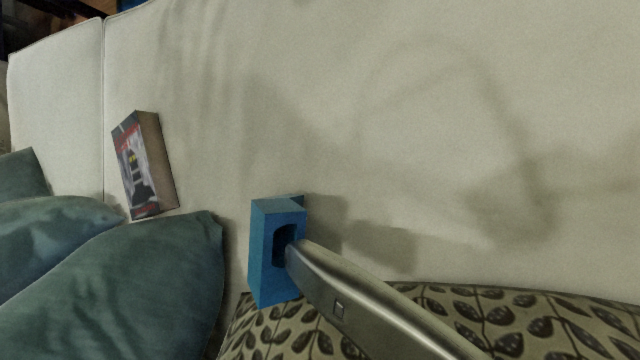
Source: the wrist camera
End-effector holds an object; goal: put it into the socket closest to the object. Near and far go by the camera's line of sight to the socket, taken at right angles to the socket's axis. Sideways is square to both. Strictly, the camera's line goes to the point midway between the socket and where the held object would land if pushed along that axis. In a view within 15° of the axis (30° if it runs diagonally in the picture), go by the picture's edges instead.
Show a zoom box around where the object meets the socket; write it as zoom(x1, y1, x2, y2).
zoom(250, 150, 460, 360)
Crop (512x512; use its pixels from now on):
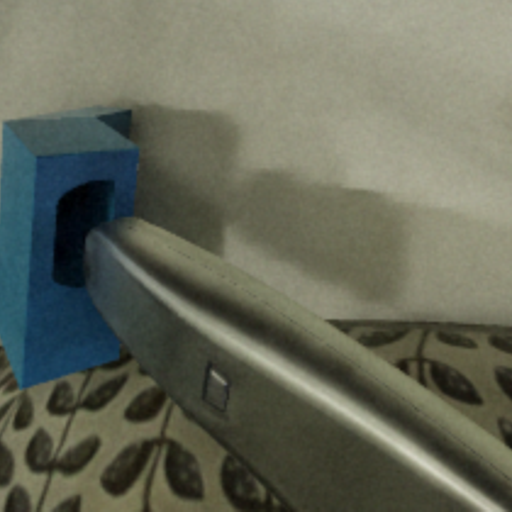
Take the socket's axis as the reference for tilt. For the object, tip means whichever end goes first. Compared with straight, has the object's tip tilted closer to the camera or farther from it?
Closer to the camera.
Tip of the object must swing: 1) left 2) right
2
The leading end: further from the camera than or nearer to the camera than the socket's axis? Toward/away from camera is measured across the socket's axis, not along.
Further
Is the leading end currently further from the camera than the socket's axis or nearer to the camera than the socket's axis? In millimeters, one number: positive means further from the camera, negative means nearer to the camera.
5
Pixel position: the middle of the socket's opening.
(84, 235)
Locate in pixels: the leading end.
(94, 246)
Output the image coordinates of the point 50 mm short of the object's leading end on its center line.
(189, 329)
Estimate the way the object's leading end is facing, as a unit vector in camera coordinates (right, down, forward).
[-0.66, -0.26, 0.70]
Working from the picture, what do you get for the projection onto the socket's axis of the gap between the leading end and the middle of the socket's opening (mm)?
2 mm
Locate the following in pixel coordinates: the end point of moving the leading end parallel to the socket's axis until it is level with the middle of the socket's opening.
(92, 243)
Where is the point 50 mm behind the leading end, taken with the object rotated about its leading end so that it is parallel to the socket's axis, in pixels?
(163, 330)
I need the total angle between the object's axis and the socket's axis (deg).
11.9°
